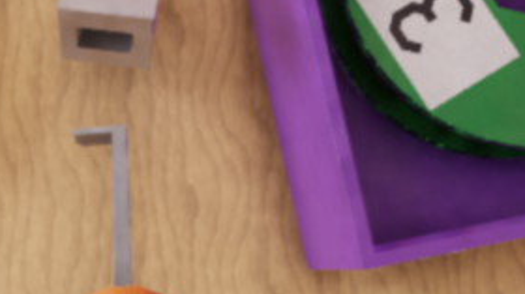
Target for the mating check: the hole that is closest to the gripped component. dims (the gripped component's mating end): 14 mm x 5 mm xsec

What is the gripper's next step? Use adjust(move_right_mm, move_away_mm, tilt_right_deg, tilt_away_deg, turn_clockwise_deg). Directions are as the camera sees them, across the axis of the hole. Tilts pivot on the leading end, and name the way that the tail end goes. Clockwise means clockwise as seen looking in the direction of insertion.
adjust(-4.1, -1.7, -9, 2, 5)

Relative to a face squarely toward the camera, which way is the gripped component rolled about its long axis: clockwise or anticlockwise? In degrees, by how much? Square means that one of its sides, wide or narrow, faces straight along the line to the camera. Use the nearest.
5.4 degrees anticlockwise
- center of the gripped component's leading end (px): [100, 132]
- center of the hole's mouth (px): [104, 40]
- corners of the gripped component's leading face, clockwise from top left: [73, 127], [126, 124], [127, 136], [75, 139]
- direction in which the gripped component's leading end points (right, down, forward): [-0.03, -0.85, 0.52]
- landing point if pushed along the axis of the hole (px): [117, 48]
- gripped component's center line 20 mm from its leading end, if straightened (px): [88, 193]
